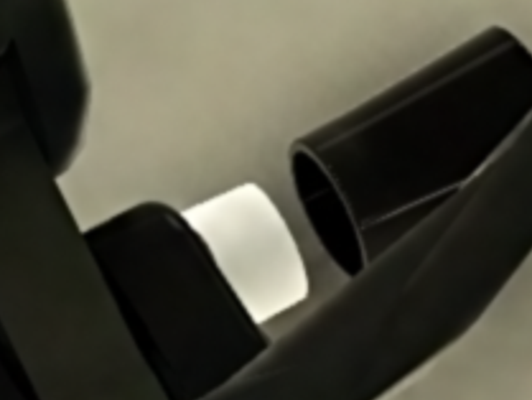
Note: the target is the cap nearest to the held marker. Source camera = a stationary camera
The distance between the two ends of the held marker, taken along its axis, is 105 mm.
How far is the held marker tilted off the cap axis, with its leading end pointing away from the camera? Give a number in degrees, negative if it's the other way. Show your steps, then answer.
If it were straight, the held marker would be seen about 75° from end-on
It's seen about 75° from end-on
Its back end leans 75 - 75 = 0°
Final answer: 0
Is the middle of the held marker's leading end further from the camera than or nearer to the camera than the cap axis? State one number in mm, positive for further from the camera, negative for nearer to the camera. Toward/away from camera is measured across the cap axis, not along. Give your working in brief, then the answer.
Leading end at [275, 241], cap at [328, 214]
Gap along the axis ≈ 6.3 mm
Pushed straight in, it lands at [332, 212]
Its miss has a component of 5.1 px nearer to the camera
Scale that way ≈ 2.86 px/mm
Offset = 5.1 / 2.86 = 1.8 mm
Final answer: -1.8
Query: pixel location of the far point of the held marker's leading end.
[260, 248]
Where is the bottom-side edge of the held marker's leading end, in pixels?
[303, 299]
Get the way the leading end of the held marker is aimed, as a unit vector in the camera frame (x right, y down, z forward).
[0.87, -0.43, 0.25]
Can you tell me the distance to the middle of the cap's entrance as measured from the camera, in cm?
72.2 cm
